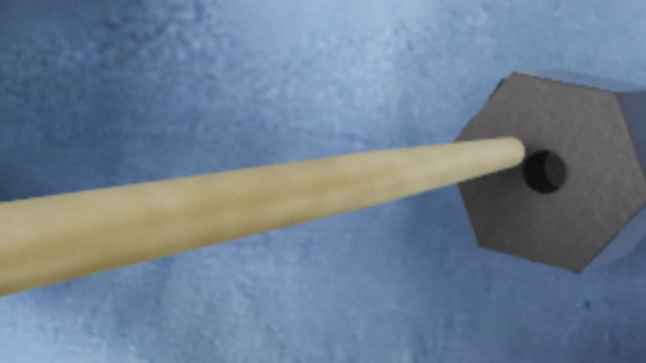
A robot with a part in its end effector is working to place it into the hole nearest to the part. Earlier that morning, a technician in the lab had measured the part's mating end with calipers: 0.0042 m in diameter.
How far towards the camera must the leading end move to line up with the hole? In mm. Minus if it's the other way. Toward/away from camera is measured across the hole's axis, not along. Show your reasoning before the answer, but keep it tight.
Leading end at [513, 151], hole at [544, 172]
Gap along the axis ≈ 21.4 mm
Pushed straight in, it lands at [561, 143]
Its miss has a component of 22.8 px towards the camera
Scale that way ≈ 6.77 px/mm
Offset = 22.8 / 6.77 = 3.4 mm
Final answer: -3.4

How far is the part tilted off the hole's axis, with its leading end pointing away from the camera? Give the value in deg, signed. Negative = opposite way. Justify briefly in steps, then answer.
Leading end at [513, 151]
50 mm back along its center line: [374, 177]
If it were straight, that would be at [360, 176]
The difference has a component of 13.9 px towards the camera
At about 8.56 px/mm, that's 13.9 / 8.56 = 1.6 mm
Its back end leans asin(1.6 / 50) = 2° that way, so its leading end points away from the camera
Final answer: 2

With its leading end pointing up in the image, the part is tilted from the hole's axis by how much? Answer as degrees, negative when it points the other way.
1

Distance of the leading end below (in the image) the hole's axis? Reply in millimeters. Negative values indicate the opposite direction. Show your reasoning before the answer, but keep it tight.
Leading end at [513, 151], hole at [544, 172]
Gap along the axis ≈ 21.4 mm
Pushed straight in, it lands at [561, 143]
Its miss has a component of 25.0 px up in the image
Scale that way ≈ 6.8 px/mm
Offset = 25.0 / 6.8 = 3.7 mm
Final answer: -3.7

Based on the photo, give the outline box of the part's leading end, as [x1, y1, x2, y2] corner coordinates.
[498, 136, 527, 165]

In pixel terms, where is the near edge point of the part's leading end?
[527, 148]

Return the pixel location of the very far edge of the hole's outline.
[523, 175]

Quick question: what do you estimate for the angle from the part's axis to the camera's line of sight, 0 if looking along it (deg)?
17 degrees

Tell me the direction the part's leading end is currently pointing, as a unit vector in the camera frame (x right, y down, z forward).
[0.54, -0.05, 0.84]

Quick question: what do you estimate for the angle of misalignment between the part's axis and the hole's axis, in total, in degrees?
2 degrees
